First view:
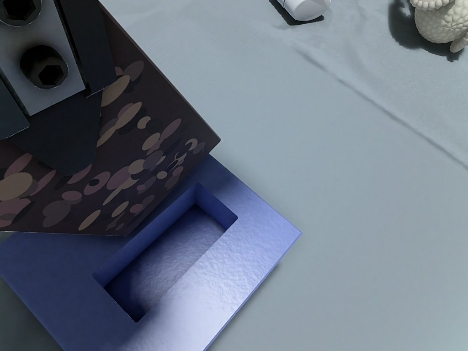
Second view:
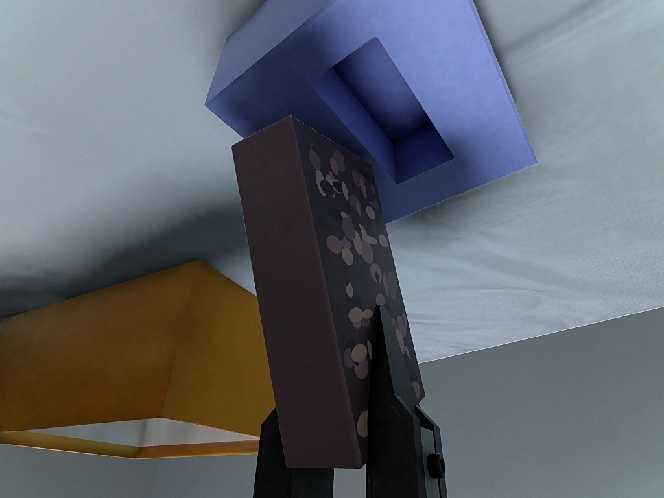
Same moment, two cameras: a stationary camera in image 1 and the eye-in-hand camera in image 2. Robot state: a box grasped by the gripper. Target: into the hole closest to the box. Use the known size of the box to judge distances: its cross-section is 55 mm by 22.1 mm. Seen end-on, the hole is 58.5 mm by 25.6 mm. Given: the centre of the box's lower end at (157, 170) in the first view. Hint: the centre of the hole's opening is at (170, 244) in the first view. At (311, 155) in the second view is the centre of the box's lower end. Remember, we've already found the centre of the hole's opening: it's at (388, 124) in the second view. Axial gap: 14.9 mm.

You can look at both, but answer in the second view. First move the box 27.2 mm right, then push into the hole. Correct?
No. Tilt the box's back end 11.7° left and 24.6° closer to the camera, pivoting on its leading end. Roll it 5.4° counterclockwise, as seen from its back end. Then make that move, and slide it straight in.
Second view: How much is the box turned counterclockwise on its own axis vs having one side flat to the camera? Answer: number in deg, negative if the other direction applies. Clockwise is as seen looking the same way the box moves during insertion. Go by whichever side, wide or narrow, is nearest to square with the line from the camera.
28.0
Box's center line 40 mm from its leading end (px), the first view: (100, 143)
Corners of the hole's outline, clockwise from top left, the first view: (90, 275), (197, 181), (239, 217), (135, 323)
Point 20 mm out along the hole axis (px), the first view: (168, 227)
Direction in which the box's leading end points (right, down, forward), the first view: [0.22, 0.19, 0.96]
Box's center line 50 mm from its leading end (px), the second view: (341, 300)
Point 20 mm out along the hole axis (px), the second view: (392, 163)
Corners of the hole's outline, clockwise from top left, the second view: (308, 83), (376, 35), (455, 157), (397, 184)
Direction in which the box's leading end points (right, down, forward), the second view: [-0.20, -0.97, 0.16]
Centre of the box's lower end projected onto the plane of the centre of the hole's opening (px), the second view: (313, 126)
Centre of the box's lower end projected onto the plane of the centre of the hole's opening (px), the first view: (159, 186)
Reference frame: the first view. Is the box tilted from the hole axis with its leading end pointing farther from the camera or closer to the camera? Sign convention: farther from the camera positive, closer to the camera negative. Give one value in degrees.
14.3
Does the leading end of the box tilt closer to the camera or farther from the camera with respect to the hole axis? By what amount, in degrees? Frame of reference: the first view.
Farther, 14.3°
